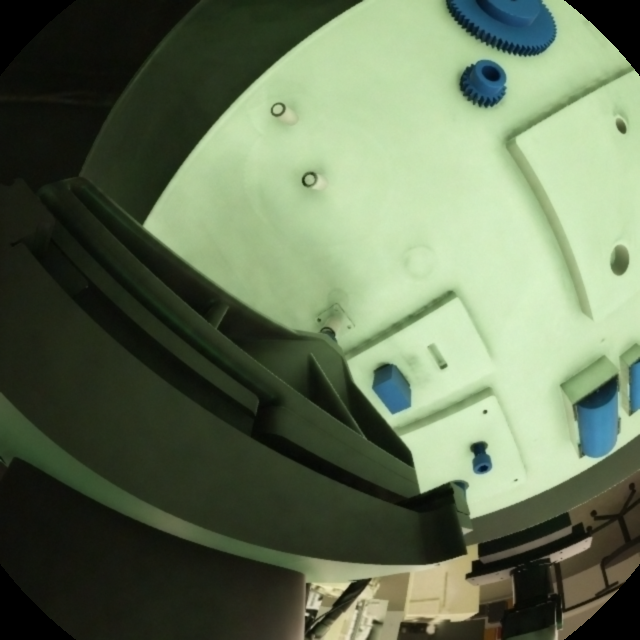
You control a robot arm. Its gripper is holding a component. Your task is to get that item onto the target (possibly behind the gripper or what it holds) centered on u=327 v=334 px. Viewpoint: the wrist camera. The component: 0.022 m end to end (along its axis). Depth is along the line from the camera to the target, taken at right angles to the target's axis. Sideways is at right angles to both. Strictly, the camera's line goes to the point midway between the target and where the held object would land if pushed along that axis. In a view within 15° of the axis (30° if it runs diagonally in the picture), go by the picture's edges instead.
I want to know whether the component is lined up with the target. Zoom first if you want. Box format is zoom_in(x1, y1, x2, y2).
zoom_in(270, 300, 370, 400)
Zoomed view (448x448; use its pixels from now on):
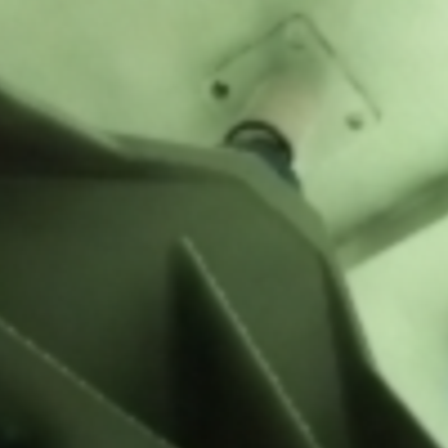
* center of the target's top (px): (256, 156)
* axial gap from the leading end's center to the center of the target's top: 2.7 mm
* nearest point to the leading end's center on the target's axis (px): (250, 166)

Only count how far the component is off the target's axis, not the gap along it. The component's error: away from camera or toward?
Away from the camera.

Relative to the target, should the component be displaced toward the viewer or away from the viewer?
Toward the viewer
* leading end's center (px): (243, 198)
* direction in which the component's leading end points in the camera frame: [0.24, -0.28, 0.93]

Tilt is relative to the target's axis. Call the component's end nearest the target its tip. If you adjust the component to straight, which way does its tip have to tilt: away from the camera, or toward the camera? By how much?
Toward the camera, 7 degrees

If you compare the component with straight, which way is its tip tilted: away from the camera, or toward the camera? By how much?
Away from the camera, 7 degrees
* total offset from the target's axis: 4.3 mm
